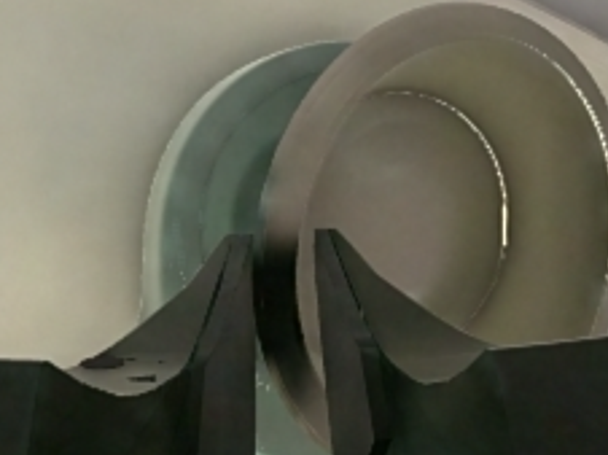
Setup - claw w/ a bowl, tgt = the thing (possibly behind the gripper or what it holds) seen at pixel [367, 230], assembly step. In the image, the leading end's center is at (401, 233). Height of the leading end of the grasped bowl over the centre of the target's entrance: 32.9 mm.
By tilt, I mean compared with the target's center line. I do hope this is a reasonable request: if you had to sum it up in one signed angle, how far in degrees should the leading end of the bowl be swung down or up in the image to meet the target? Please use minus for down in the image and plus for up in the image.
-5°
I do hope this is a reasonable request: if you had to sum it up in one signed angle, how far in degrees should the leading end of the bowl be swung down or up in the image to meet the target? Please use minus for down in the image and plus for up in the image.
-5°
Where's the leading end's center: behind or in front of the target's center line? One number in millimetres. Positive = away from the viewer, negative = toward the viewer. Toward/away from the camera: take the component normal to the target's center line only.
1
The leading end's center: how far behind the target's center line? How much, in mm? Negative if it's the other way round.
1
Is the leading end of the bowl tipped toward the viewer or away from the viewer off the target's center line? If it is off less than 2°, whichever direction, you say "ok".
Toward
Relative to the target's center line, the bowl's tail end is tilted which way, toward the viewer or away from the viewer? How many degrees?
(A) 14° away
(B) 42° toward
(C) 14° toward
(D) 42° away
A
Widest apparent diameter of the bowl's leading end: 290 px
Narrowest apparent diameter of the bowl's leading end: 236 px
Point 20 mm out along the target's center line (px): (385, 232)
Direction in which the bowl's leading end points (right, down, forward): [-0.43, -0.11, 0.90]
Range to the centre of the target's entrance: 22.8 cm
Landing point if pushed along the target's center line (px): (369, 230)
